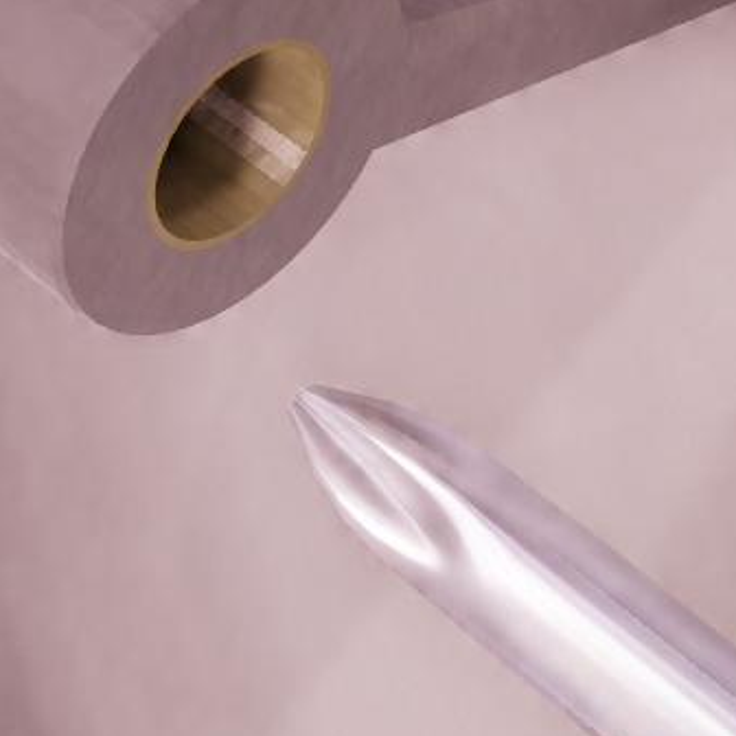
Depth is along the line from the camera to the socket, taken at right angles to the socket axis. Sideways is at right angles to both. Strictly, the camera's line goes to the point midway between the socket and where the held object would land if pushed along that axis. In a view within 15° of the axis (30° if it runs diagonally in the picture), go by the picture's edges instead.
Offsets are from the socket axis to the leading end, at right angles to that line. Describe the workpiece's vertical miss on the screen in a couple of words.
Too far down
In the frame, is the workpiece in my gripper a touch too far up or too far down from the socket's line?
down
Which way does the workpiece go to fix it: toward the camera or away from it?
Toward the camera, 7.3 mm.
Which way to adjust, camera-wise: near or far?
Near.
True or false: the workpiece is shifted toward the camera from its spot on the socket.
False
